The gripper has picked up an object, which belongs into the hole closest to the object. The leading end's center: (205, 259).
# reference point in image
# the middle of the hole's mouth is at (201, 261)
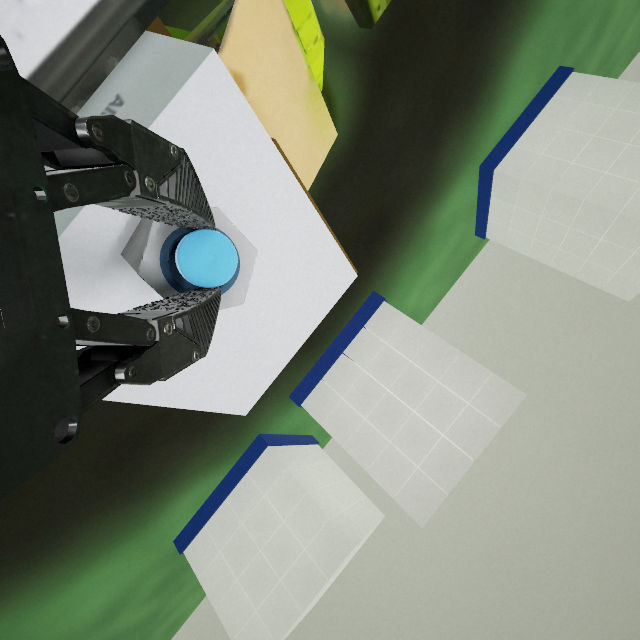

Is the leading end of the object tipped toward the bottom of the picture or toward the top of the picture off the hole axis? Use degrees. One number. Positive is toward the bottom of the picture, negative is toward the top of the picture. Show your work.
Leading end at (205, 259)
10 mm back along its center line: (207, 259)
If it were straight, that would be at (206, 256)
The difference has a component of 2.7 px toward the bottom of the picture
At about 1.75 px/mm, that's 2.7 / 1.75 = 1.5 mm
Its rear end leans asin(1.5 / 10) = 9° that way, so its leading end points toward the top of the picture
Answer: -9

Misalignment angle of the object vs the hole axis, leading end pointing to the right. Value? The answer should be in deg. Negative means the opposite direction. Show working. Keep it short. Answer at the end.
Leading end at (205, 259)
10 mm back along its center line: (207, 259)
If it were straight, that would be at (206, 256)
The difference has a component of 1.0 px to the right
At about 1.85 px/mm, that's 1.0 / 1.85 = 0.5 mm
Its rear end leans asin(0.5 / 10) = 3° that way, so its leading end points to the left
Answer: -3
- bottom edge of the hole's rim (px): (201, 292)
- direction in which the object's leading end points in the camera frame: [-0.42, -0.16, 0.90]
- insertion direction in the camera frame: [-0.37, 0.00, 0.93]
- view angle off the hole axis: 10°

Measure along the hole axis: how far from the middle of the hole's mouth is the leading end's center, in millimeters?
Unclear from nearly end-on: about 0 to 17 mm. A side view would help.
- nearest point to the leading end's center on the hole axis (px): (202, 258)
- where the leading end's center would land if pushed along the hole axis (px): (204, 261)
